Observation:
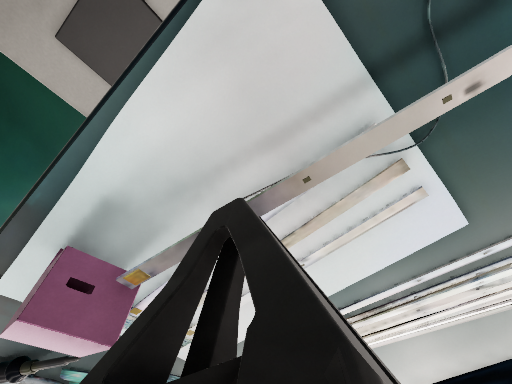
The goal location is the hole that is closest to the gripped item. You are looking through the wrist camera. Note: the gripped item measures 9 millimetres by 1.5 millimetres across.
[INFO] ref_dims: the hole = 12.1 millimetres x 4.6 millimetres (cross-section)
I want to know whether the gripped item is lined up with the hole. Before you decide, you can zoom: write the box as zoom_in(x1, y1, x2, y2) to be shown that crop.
zoom_in(30, 230, 170, 370)
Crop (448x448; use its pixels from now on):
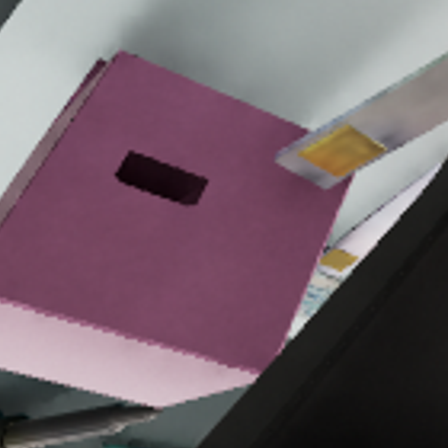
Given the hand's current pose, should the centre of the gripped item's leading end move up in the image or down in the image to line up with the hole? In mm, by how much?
2.0 mm up
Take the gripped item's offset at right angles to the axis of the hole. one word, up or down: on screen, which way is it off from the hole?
down
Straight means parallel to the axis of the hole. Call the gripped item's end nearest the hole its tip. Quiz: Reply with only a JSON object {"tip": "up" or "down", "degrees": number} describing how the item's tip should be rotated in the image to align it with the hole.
{"tip": "up", "degrees": 14}
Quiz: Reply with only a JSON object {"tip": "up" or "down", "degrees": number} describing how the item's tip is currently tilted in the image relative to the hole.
{"tip": "down", "degrees": 14}
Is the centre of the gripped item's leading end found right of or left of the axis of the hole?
Right
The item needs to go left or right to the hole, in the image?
Left
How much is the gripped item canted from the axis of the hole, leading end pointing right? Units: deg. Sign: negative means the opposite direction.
-15
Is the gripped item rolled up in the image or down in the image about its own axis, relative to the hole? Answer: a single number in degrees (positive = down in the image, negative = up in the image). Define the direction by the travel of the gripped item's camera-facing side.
0
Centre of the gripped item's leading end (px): (301, 171)
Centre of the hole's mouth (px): (162, 179)
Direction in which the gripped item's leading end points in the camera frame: [-0.83, 0.49, 0.25]
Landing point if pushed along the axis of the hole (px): (238, 209)
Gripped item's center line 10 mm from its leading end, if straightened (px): (331, 153)
